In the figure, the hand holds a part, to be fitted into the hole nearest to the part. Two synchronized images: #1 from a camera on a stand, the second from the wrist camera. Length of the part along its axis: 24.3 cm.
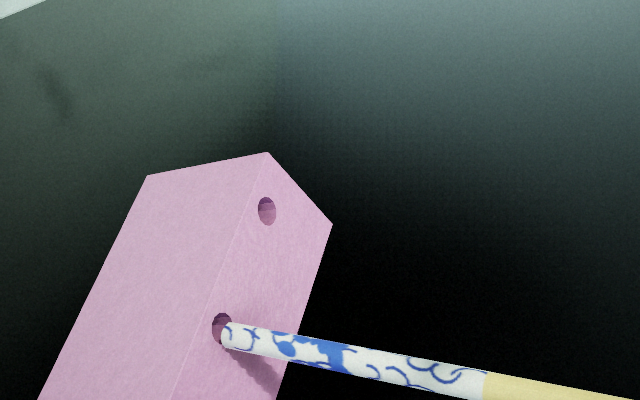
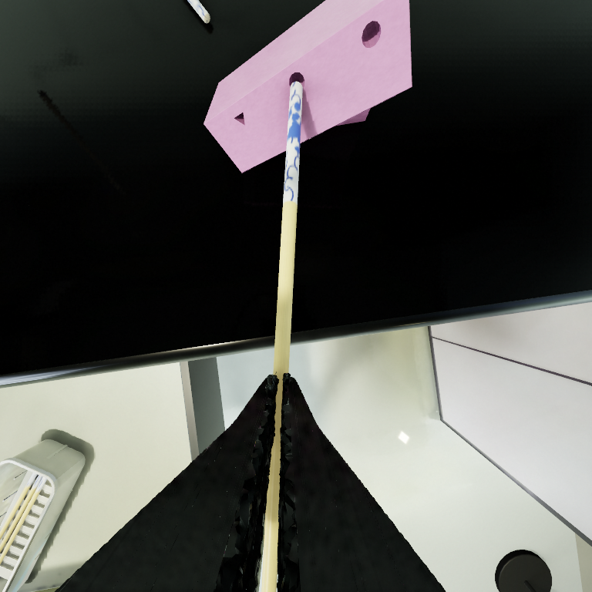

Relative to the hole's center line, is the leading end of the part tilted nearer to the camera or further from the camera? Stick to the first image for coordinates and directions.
Nearer
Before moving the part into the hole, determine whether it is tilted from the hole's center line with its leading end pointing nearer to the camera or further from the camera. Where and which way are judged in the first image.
Nearer
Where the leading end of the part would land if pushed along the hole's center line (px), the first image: [224, 334]
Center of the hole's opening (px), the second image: [296, 82]
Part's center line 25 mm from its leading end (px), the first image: [303, 350]
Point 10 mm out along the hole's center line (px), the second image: [296, 91]
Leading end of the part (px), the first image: [226, 334]
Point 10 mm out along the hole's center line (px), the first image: [250, 327]
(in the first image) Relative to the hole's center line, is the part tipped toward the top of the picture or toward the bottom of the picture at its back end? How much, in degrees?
11° down
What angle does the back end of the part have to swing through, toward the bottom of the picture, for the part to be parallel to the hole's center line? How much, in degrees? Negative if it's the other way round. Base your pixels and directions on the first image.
-11
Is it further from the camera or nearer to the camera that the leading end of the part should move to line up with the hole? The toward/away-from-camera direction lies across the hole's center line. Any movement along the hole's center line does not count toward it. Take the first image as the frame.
Nearer
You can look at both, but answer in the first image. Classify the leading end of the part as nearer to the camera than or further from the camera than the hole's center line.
Further
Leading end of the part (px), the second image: [296, 87]
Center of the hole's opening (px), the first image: [222, 328]
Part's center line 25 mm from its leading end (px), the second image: [294, 123]
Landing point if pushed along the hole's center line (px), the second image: [296, 86]
